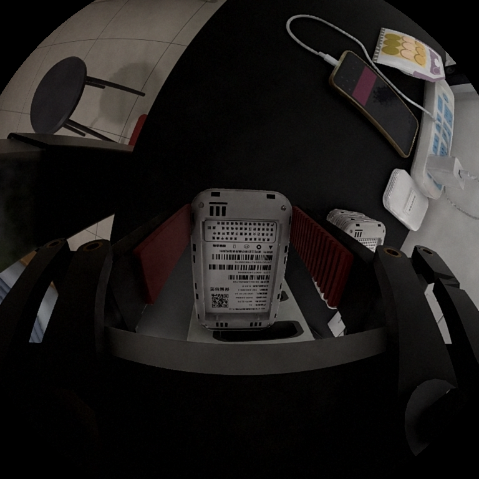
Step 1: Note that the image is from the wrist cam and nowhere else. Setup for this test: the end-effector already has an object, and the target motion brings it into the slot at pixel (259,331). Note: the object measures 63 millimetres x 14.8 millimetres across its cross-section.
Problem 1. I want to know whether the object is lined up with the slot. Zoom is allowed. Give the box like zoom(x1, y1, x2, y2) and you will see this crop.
zoom(120, 80, 390, 350)
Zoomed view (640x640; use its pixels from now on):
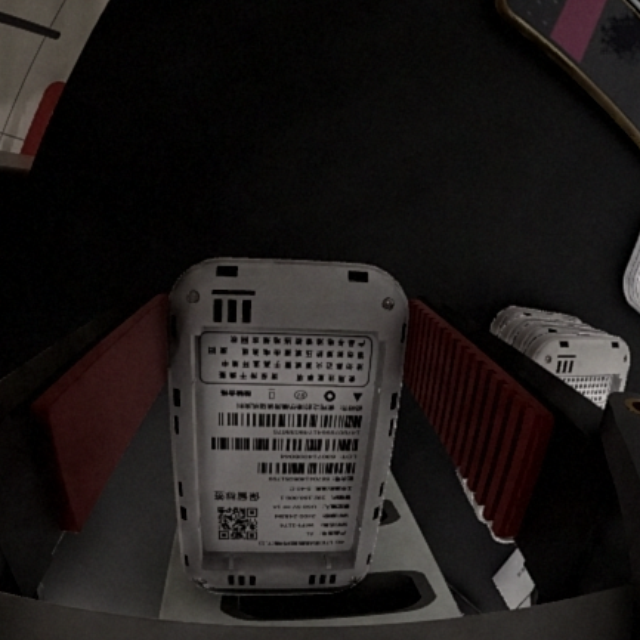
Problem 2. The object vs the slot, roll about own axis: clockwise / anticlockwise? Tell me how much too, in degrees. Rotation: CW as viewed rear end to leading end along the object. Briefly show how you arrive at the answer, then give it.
Across its leading end, its midline runs from [208, 586] to [341, 585]
Matched to the slot, that would run from [208, 586] to [341, 585]
So it's rolled about 0°
Final answer: 0°
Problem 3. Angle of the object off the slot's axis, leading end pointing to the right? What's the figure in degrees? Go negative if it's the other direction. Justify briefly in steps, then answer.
Leading end at [275, 587]
50 mm back along its center line: [281, 466]
If it were straight, that would be at [280, 468]
The difference has a component of 1.2 px to the right
At about 3.41 px/mm, that's 1.2 / 3.41 = 0.4 mm
Its rear end leans asin(0.4 / 50) = 0° that way
Final answer: 0
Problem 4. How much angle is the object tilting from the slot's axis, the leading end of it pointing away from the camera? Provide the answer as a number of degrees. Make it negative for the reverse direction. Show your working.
If it were straight, the object would be seen about 43° from end-on
It's seen about 45° from end-on
Its rear end leans 45 - 43 = 2° further from the camera, so its leading end points nearer to the camera
Final answer: -2
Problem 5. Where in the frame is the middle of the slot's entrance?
[330, 596]
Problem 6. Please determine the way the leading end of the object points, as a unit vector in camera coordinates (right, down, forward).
[-0.04, 0.95, 0.32]
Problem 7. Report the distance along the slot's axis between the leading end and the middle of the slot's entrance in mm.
4.2 mm
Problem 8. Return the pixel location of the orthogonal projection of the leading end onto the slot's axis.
[331, 588]
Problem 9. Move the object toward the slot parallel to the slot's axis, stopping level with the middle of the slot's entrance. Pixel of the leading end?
[275, 595]
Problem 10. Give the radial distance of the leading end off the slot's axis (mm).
19.8
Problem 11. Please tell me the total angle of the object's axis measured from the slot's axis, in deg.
2
